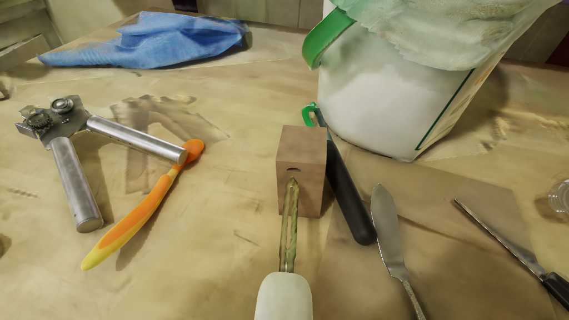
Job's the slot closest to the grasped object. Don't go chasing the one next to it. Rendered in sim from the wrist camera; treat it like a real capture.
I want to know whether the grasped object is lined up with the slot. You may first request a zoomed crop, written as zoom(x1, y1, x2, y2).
zoom(240, 120, 340, 220)
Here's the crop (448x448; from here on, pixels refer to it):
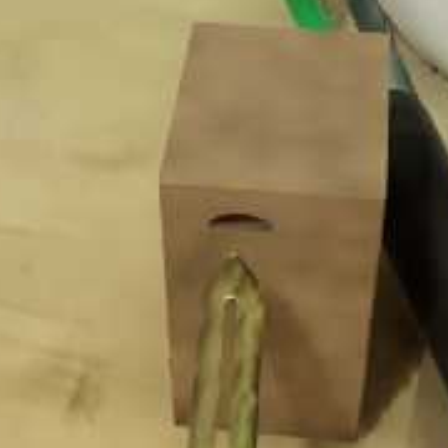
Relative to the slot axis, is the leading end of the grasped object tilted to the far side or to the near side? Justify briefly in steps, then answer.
Leading end at x=234, y=254
30 mm back along its center line: x=222, y=416
If it were straight, that would be at x=212, y=407
The difference has a component of 8.4 px to the far side
At about 4.1 px/mm, that's 8.4 / 4.1 = 2.0 mm
Its rear end leans asin(2.0 / 30) = 4° that way, so its leading end points to the near side
=> near side
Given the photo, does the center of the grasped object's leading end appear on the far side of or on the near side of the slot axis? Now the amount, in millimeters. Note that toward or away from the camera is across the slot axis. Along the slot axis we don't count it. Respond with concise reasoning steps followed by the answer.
Leading end at x=234, y=254, slot at x=241, y=221
Gap along the axis ≈ 9.6 mm
Pushed straight in, it lands at x=241, y=212
Its miss has a component of 9.7 px to the near side
Scale that way ≈ 4.2 px/mm
Offset = 9.7 / 4.2 = 2.3 mm
=> near side, 2.3 mm
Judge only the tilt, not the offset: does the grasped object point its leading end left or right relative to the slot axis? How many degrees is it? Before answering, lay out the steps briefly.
Leading end at x=234, y=254
30 mm back along its center line: x=222, y=416
If it were straight, that would be at x=212, y=407
The difference has a component of 12.2 px right
At about 6.98 px/mm, that's 12.2 / 6.98 = 1.7 mm
Its rear end leans asin(1.7 / 30) = 3° that way, so its leading end points left
=> left, 3°
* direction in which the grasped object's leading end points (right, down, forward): [0.08, -0.74, 0.67]
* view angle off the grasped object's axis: 51°
